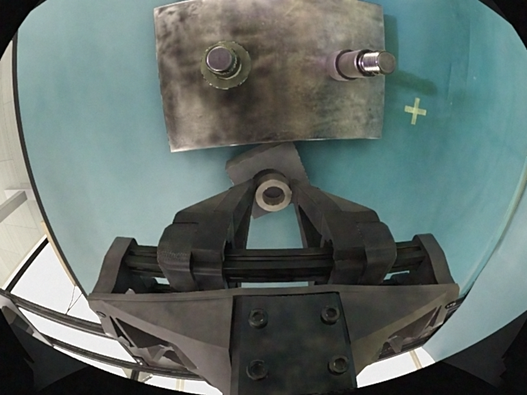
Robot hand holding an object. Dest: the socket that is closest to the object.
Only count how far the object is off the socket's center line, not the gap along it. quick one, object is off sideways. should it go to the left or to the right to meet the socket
to the left
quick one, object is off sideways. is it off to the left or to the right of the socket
to the right
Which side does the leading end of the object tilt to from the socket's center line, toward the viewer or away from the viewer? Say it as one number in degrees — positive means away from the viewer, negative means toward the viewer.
-1.6
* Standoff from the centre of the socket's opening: 5.6 mm
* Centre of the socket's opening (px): [269, 186]
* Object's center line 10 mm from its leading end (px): [273, 196]
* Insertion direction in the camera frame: [-0.08, -0.47, 0.88]
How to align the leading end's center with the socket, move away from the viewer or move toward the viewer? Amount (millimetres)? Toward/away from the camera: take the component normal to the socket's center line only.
0.0 mm
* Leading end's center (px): [272, 188]
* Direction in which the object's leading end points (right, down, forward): [-0.01, -0.51, 0.86]
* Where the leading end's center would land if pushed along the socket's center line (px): [272, 185]
